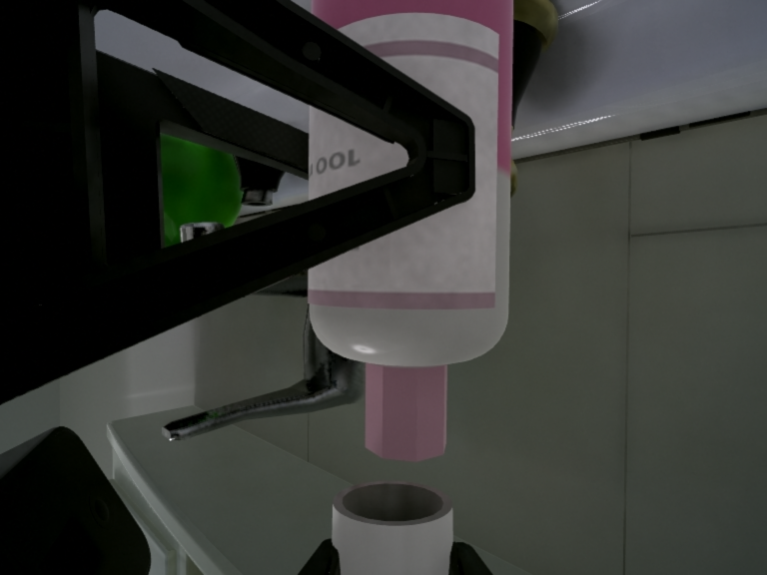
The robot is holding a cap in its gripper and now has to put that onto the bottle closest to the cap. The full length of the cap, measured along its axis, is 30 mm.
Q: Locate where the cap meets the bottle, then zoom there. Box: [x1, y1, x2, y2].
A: [250, 335, 490, 575]
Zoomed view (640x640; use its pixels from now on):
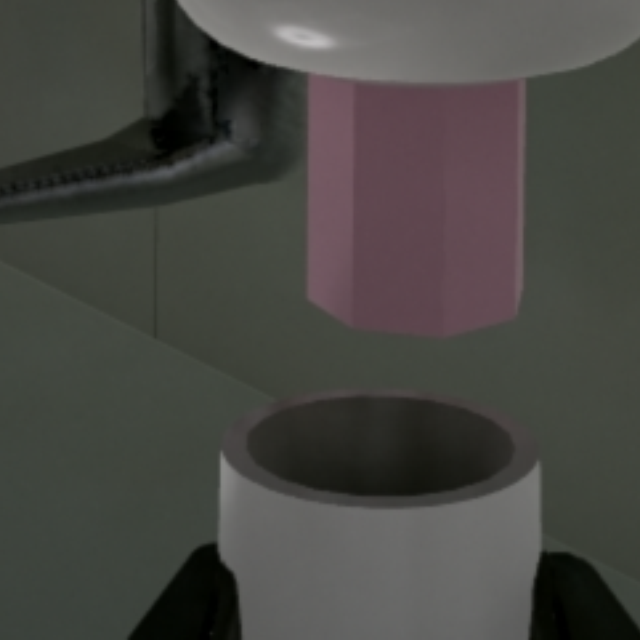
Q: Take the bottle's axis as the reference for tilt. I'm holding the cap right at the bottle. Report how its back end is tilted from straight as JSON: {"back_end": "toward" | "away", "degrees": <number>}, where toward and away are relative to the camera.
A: {"back_end": "toward", "degrees": 7.1}
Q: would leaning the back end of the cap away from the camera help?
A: yes
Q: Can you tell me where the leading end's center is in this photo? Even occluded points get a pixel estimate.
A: x=380, y=440
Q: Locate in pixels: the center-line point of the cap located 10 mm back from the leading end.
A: x=378, y=583
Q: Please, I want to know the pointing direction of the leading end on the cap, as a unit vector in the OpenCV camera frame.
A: [0.01, -0.99, 0.11]
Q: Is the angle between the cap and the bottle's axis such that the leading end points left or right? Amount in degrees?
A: 0.0°
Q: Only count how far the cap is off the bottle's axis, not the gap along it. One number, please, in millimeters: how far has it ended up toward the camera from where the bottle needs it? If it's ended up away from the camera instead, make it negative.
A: +11.8 mm
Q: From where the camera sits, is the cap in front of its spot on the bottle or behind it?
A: in front
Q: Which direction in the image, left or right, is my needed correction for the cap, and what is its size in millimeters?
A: Right, 2.9 mm
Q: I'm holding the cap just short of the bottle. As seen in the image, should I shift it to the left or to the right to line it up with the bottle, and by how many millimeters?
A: To the right, 2.9 mm
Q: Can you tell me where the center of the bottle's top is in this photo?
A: x=417, y=293
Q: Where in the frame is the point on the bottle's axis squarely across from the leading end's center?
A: x=416, y=371
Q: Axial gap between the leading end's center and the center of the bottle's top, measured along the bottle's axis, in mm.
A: 6.7 mm
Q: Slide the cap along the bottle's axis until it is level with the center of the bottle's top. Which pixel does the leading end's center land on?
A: x=380, y=351
